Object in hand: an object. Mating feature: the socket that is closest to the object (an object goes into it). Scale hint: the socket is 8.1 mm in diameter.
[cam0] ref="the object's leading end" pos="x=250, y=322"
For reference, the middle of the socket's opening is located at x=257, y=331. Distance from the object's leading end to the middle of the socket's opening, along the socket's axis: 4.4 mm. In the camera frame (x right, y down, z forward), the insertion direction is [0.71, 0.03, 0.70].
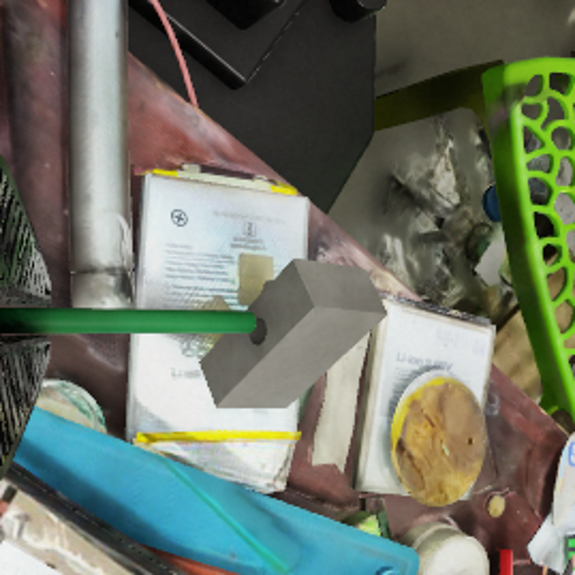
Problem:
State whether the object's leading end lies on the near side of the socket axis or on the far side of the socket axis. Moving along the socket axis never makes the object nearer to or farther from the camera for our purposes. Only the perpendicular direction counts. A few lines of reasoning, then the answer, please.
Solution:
Leading end at x=250, y=322, socket at x=257, y=331
Gap along the axis ≈ 4.4 mm
Pushed straight in, it lands at x=261, y=323
Its miss has a component of 3.4 px to the near side
Scale that way ≈ 2.23 px/mm
Offset = 3.4 / 2.23 = 1.5 mm
=> Near side
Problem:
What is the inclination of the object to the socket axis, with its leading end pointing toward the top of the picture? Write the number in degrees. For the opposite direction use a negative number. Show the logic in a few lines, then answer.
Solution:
Leading end at x=250, y=322
50 mm back along its center line: x=96, y=321
If it were straight, that would be at x=97, y=309
The difference has a component of 11.6 px toward the bottom of the picture
At about 4.0 px/mm, that's 11.6 / 4.0 = 2.9 mm
Its rear end leans asin(2.9 / 50) = 3° that way, so its leading end points toward the top of the picture
=> 3
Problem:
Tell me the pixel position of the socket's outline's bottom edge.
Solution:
x=256, y=345
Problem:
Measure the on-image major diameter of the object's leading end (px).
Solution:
22 px
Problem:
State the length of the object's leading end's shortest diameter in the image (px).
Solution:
14 px
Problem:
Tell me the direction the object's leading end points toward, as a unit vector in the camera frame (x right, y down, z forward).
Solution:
[0.71, -0.03, 0.70]
